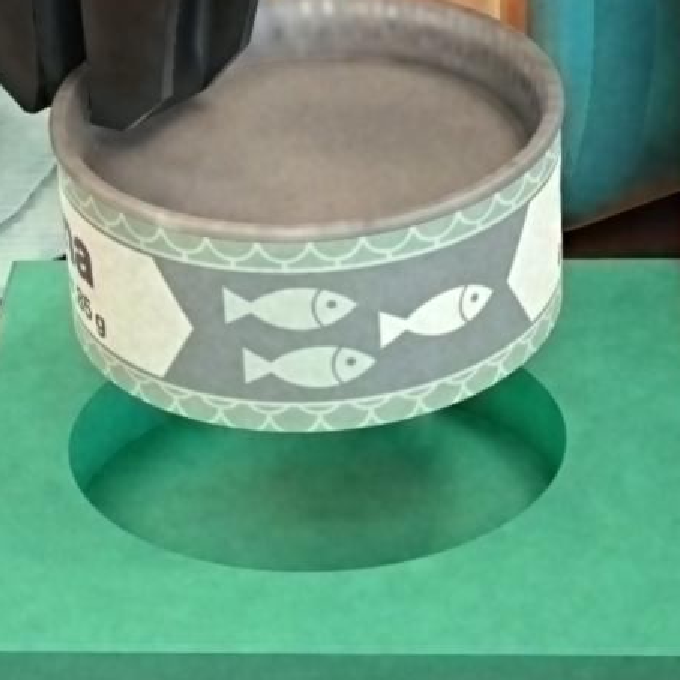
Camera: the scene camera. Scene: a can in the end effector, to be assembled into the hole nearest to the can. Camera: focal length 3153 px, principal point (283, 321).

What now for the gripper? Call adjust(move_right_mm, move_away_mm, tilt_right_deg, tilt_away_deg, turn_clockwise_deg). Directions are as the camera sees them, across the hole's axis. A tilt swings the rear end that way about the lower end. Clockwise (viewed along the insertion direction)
adjust(-0.7, -6.2, 1, 4, 0)
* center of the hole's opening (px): (316, 436)
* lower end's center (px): (316, 296)
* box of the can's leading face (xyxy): [74, 175, 561, 434]
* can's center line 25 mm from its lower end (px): (307, 133)
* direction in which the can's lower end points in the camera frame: [0.06, 0.85, 0.53]
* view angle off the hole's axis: 59 degrees
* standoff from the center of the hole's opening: 18.0 mm
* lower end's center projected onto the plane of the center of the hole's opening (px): (320, 413)
